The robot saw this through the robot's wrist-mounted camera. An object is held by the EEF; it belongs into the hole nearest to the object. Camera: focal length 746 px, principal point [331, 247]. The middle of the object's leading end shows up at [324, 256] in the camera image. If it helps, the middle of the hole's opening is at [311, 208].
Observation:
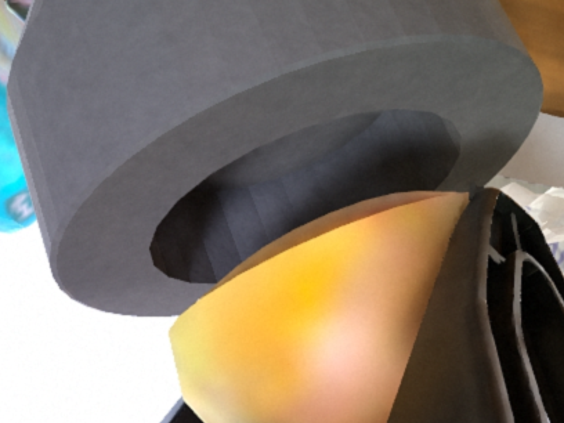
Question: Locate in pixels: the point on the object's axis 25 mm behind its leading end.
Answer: [381, 381]

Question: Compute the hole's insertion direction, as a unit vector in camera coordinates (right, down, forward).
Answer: [-0.37, -0.87, 0.32]

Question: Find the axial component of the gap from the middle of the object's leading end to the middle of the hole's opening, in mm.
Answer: 14 mm

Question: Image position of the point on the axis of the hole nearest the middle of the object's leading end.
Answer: [336, 268]

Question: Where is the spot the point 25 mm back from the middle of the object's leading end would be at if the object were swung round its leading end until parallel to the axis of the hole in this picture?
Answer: [376, 382]

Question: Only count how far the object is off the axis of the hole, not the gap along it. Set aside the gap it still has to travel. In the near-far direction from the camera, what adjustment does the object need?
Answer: Move it farther from the camera.

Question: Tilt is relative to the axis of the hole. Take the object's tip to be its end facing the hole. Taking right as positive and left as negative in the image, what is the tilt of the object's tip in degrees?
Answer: -2.1°

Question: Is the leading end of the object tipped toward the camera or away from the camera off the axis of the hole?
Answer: toward
